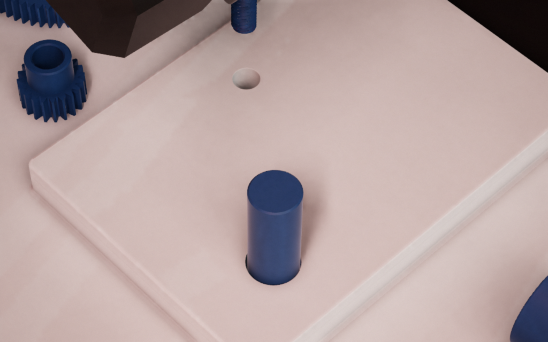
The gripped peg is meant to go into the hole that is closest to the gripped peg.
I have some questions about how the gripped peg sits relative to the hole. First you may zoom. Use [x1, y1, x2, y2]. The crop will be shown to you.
[170, 0, 300, 130]
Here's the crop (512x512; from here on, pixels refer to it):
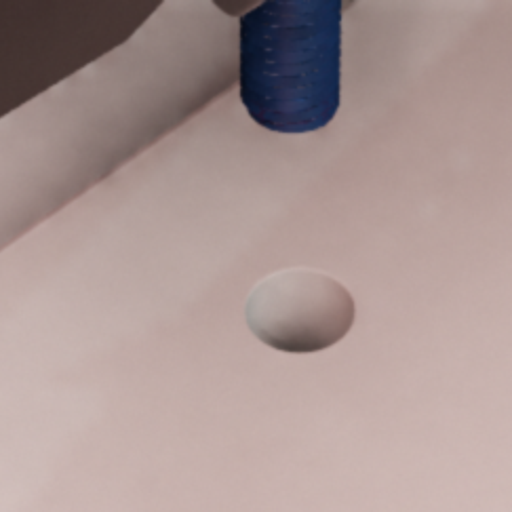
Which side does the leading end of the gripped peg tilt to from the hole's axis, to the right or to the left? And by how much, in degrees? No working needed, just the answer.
Left, 1 degree
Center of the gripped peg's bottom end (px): (289, 100)
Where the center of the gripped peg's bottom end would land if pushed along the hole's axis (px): (291, 293)
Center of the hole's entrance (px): (299, 309)
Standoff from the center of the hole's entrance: 24.1 mm
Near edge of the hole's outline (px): (300, 351)
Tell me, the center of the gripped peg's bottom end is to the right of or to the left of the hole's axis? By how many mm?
Left, 0.7 mm
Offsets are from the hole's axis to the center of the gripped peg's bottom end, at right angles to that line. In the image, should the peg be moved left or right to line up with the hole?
Right
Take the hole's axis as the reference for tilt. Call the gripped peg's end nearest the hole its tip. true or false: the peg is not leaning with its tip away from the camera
true
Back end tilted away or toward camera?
away
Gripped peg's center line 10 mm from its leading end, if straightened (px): (289, 15)
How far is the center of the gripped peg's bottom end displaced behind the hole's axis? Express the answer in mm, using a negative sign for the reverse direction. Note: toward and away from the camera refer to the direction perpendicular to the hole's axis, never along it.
1.7
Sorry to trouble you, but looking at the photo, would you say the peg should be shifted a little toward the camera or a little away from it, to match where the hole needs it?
toward
